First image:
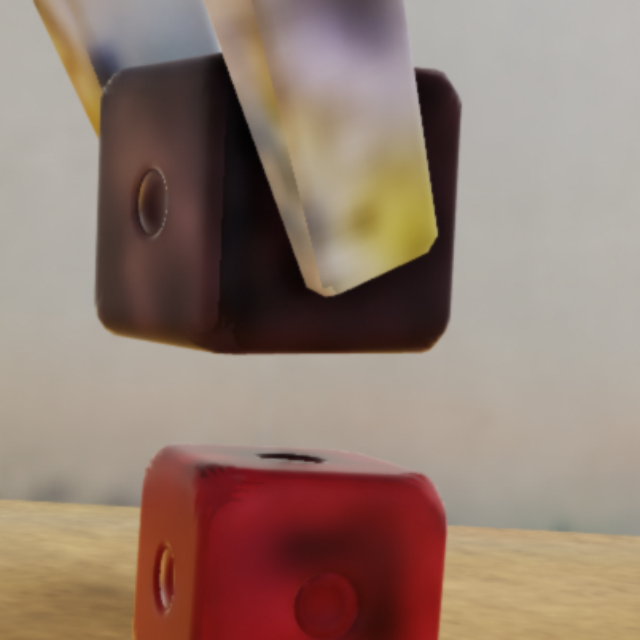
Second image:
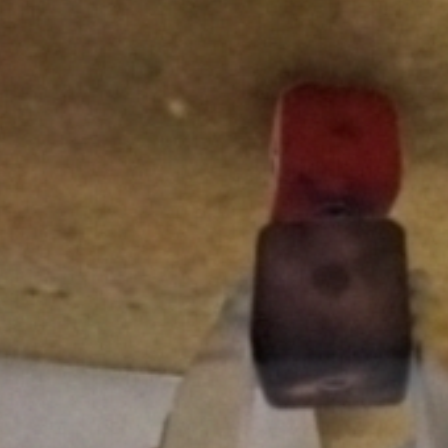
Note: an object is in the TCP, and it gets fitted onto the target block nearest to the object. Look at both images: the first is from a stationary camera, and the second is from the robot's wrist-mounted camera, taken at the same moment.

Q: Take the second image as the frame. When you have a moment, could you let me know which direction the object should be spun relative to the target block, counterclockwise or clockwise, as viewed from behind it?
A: Clockwise

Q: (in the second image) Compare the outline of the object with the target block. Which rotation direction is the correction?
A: Clockwise

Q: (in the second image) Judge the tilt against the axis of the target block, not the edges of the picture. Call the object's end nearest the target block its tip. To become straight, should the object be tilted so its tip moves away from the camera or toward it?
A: It should be tilted so its tip moves toward the camera.

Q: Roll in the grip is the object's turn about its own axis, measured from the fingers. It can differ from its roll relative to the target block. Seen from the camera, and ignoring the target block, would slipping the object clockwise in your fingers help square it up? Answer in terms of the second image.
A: Yes

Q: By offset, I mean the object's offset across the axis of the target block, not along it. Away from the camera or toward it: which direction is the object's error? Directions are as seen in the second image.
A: Toward the camera.

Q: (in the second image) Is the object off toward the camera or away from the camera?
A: toward the camera

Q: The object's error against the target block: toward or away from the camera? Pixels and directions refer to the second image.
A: Toward
